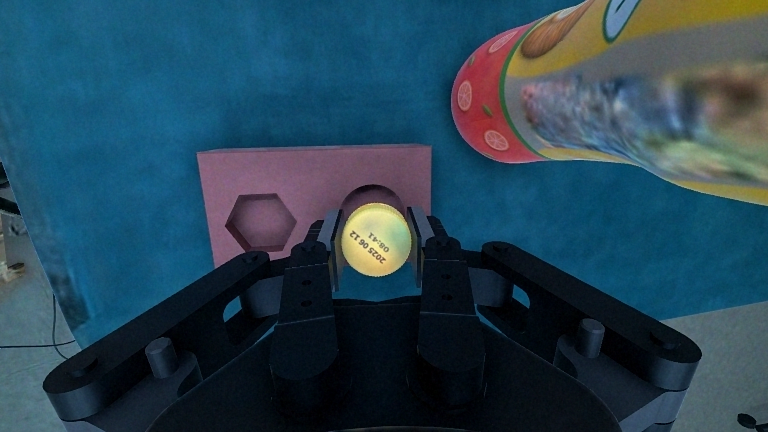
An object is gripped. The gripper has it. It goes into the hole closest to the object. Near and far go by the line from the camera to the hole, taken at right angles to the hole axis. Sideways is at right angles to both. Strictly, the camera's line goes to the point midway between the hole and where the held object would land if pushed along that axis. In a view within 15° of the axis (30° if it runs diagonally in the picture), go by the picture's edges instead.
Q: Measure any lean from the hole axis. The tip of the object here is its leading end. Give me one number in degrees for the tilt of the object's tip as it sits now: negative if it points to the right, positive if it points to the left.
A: -4°

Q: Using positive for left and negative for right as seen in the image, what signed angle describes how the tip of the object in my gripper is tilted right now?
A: -4°

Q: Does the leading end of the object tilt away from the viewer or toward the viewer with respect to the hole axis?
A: Away

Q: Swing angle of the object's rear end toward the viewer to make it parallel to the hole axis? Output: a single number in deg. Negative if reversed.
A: -8

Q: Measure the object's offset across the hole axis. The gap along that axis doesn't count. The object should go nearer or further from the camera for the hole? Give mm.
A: Nearer, 4 mm.

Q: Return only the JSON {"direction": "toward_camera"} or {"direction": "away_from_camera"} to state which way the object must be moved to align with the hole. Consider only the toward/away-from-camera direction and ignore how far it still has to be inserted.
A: {"direction": "toward_camera"}
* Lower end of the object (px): (376, 235)
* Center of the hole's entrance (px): (372, 217)
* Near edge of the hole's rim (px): (359, 187)
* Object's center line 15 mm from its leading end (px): (376, 242)
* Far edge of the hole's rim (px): (384, 246)
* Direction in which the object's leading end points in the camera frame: [-0.03, -0.16, 0.99]
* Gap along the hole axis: 16 mm
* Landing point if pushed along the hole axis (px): (372, 225)
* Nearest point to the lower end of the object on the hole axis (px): (376, 226)
